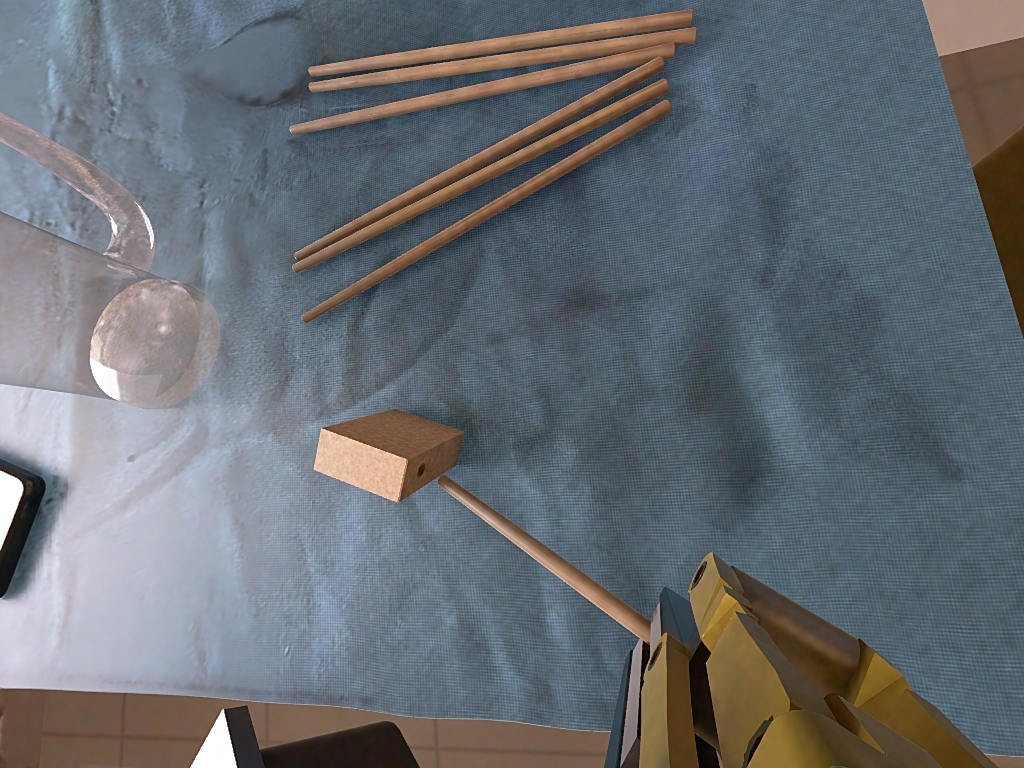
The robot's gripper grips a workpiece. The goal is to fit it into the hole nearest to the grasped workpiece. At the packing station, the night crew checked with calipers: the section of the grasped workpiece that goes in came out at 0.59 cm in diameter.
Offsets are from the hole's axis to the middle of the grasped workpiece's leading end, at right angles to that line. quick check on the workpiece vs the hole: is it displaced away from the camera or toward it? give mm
away from the camera, 9 mm

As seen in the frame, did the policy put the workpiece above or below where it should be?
Below

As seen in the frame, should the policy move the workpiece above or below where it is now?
Above

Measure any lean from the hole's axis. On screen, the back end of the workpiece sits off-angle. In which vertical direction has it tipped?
Down

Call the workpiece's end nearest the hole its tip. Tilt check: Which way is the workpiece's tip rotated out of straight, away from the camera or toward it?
The tip is rotated 11° away from the camera.
